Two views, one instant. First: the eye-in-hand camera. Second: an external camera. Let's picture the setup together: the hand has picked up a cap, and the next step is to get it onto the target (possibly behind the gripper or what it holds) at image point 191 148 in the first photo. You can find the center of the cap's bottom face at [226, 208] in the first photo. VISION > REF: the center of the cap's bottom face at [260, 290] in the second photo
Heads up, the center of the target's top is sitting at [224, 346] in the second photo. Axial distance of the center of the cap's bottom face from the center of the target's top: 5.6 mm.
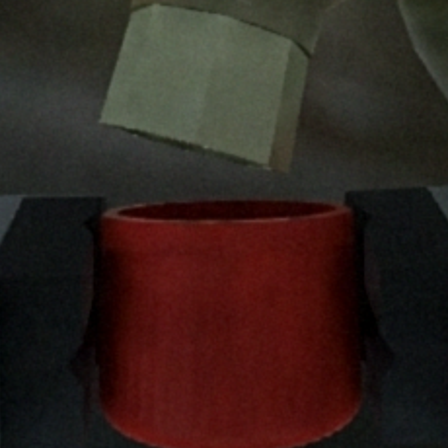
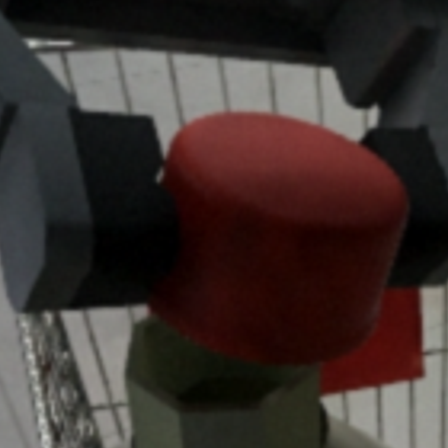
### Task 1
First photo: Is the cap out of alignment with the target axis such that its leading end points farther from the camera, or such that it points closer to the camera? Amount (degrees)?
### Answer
Closer, 3 deg

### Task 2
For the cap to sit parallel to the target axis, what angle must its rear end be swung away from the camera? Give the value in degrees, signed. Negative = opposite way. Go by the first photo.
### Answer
-3

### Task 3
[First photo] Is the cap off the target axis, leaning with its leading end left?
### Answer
Yes

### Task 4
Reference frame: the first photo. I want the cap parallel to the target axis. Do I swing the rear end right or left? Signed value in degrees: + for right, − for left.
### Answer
-15
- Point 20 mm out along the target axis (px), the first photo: [147, 332]
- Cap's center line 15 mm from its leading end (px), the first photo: [230, 360]
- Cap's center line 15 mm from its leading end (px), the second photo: [288, 192]
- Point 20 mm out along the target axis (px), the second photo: [214, 216]
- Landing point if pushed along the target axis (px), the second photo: [262, 324]
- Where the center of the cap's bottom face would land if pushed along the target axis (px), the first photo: [236, 159]
